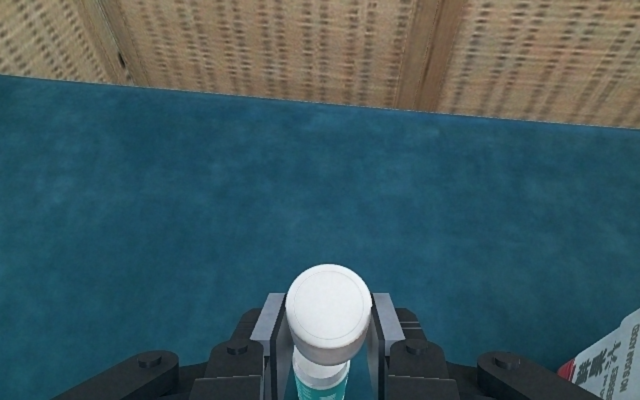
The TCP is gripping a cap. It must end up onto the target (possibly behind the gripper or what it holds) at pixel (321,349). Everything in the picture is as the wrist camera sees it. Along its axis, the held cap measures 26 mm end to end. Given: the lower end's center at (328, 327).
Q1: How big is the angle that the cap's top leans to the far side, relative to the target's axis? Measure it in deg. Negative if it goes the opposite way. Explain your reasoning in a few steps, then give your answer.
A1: If it were straight, the cap would be seen about 18° from end-on
It's seen about 14° from end-on
Its top leans 18 - 14 = 4° to the near side, so its lower end points to the far side
=> -4
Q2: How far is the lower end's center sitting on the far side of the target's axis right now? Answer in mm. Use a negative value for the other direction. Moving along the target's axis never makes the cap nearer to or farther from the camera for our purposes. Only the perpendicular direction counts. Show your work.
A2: Lower end at (328, 327), target at (321, 349)
Gap along the axis ≈ 34.8 mm
Pushed straight on, it lands at (327, 356)
Its miss has a component of 6.1 px to the near side
Scale that way ≈ 2.55 px/mm
Offset = 6.1 / 2.55 = 2.4 mm
=> -2.4
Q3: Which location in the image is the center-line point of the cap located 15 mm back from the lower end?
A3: (328, 314)
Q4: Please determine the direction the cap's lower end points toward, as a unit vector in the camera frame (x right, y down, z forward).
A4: [0.02, 0.49, 0.87]
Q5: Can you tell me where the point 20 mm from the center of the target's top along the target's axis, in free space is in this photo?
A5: (321, 334)
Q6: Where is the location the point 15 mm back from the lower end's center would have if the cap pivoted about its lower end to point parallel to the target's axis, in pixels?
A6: (329, 311)
